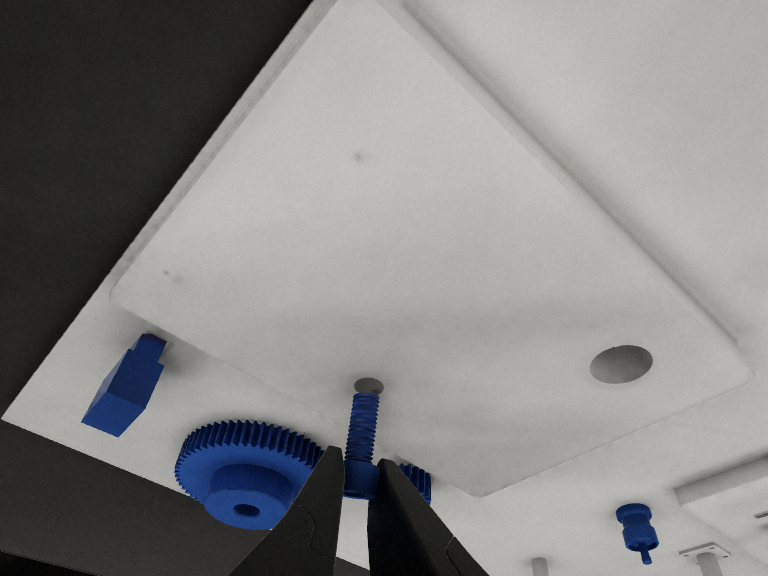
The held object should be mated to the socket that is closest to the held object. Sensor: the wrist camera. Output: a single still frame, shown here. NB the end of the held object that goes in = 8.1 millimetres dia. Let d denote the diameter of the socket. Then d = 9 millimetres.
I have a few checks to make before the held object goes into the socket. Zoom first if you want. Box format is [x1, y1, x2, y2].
[280, 330, 450, 500]
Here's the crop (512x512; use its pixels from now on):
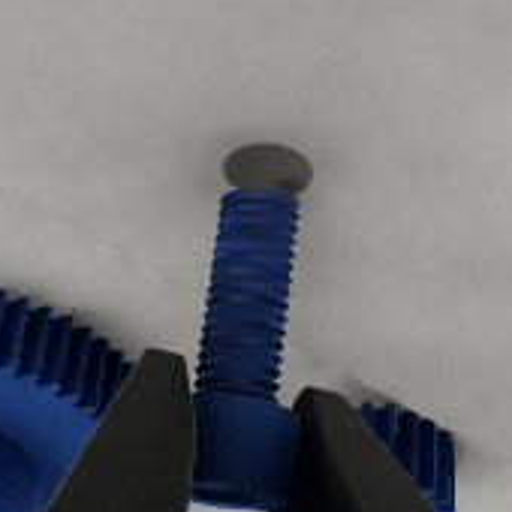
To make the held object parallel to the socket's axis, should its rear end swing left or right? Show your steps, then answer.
Leading end at (261, 202)
20 mm back along its center line: (233, 405)
If it were straight, that would be at (243, 381)
The difference has a component of 8.3 px left
At about 10.78 px/mm, that's 8.3 / 10.78 = 0.8 mm
Its rear end leans asin(0.8 / 20) = 2° that way, so its leading end points right
Answer: right
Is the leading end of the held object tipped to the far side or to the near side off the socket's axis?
near side
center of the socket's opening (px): (268, 172)
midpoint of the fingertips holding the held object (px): (244, 397)
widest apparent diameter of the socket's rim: 88 px
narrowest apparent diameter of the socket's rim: 54 px
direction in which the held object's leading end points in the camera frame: [0.11, -0.86, 0.50]
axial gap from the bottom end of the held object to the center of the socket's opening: 3.6 mm
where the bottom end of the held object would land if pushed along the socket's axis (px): (263, 173)
